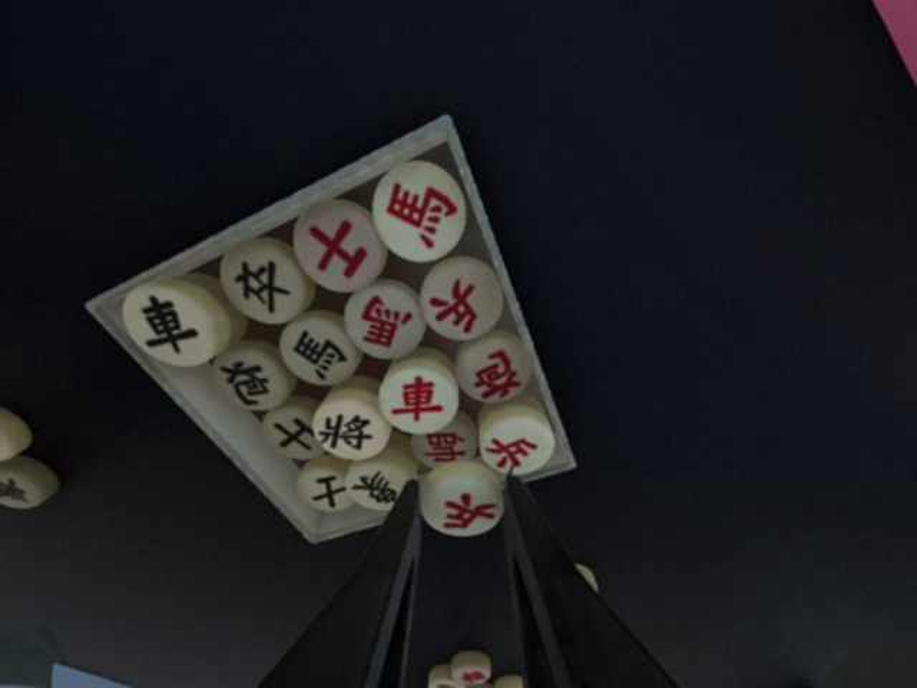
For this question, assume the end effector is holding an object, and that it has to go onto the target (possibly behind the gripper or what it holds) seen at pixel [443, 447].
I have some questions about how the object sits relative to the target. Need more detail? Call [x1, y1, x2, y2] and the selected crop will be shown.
[360, 390, 550, 580]
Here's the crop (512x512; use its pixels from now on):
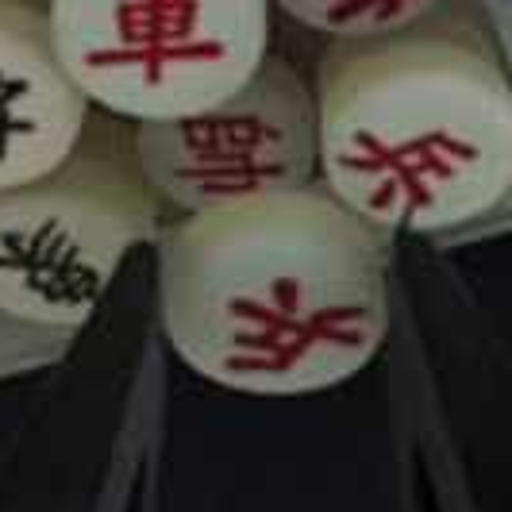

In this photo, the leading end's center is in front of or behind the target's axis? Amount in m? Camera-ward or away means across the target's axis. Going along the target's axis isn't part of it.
0.000 m

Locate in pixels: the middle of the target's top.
[226, 153]

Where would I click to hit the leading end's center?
[275, 260]

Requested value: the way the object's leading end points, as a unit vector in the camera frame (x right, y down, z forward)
[0.02, -0.42, 0.91]

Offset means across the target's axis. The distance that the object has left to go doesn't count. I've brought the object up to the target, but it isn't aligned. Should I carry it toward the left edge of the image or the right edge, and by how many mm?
The left edge, 7 mm

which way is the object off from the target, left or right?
right

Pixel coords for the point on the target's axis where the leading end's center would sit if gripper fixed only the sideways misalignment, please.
[218, 258]

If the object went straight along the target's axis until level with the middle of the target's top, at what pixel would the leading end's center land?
[275, 155]

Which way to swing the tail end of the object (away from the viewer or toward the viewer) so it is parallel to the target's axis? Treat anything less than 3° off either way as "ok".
ok

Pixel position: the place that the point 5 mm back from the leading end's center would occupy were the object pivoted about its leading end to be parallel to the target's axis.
[275, 295]
